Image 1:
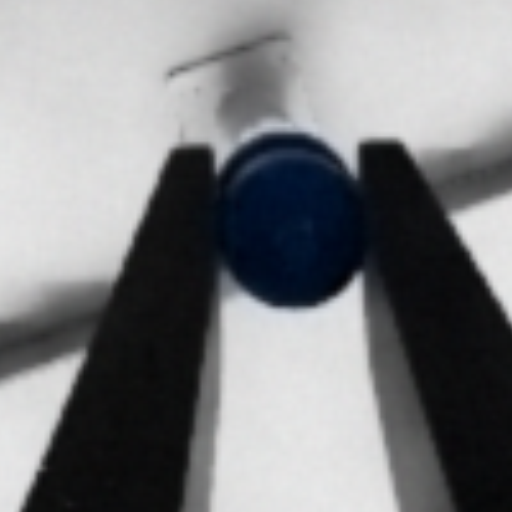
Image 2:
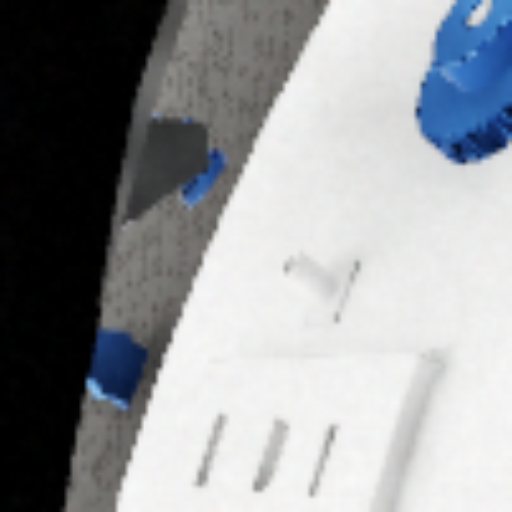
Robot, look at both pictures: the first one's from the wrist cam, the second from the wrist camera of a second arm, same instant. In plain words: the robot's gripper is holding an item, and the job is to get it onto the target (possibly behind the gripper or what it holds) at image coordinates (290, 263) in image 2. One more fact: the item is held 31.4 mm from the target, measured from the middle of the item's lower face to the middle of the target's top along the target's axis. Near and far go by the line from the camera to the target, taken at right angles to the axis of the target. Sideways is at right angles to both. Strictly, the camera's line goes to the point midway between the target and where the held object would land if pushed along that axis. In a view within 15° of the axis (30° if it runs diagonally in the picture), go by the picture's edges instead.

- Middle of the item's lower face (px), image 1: [284, 203]
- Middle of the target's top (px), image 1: [269, 148]
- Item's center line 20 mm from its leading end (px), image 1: [298, 246]
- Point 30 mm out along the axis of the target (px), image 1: [332, 231]
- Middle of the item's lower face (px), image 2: [207, 181]
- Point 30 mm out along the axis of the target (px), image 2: [209, 202]
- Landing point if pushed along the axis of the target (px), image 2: [291, 245]
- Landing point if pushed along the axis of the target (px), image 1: [227, 121]

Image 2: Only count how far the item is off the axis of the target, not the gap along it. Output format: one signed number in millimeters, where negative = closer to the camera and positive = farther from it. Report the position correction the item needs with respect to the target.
-5.4

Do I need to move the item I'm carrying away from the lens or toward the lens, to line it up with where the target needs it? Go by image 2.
I need to move it toward the lens.

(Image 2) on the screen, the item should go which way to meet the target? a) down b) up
a

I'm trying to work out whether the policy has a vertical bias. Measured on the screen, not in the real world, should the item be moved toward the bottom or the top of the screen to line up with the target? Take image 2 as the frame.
Bottom
